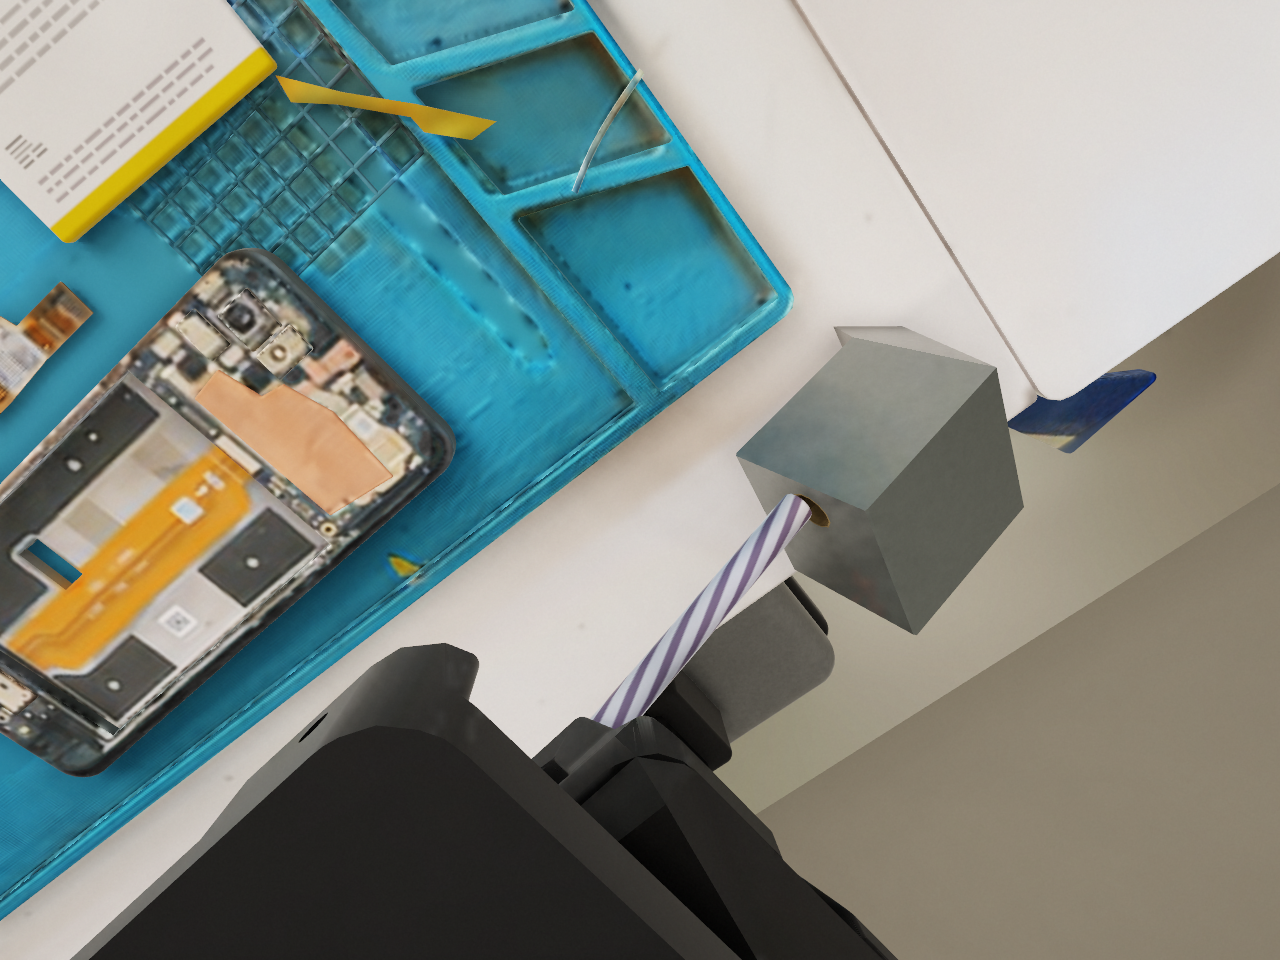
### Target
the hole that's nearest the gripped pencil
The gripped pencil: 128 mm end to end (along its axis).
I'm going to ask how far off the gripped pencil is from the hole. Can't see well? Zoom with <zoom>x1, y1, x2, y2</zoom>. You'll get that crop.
<zoom>670, 430, 860, 620</zoom>
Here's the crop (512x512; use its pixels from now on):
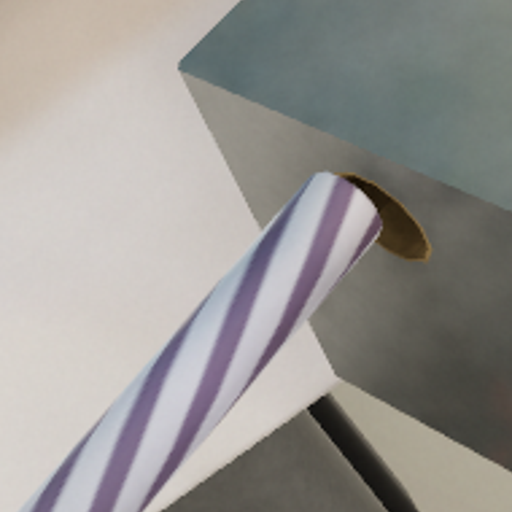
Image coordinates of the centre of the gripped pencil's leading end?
[348, 201]
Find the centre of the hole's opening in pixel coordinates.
[381, 217]
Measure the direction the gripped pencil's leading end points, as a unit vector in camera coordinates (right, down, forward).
[0.66, -0.68, 0.31]
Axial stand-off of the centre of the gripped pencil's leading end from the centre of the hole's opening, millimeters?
2.2 mm
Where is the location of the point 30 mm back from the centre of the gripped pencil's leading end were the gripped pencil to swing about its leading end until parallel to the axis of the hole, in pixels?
[108, 454]
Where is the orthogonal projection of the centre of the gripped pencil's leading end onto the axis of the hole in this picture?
[364, 235]
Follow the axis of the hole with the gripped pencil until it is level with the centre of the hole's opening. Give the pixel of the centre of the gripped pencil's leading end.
[365, 183]
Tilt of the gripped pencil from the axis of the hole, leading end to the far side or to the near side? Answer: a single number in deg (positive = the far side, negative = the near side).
3
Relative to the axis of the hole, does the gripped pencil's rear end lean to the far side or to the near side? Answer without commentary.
Near side
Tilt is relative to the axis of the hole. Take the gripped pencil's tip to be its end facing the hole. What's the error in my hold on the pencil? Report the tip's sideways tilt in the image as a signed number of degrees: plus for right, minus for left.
-2°
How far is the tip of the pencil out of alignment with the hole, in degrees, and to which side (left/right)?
2 degrees, left
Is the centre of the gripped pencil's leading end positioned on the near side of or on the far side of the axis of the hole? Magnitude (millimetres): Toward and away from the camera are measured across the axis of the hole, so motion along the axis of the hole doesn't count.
Near side, 3.3 mm
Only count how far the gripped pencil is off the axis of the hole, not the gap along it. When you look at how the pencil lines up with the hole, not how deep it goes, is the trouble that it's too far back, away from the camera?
No
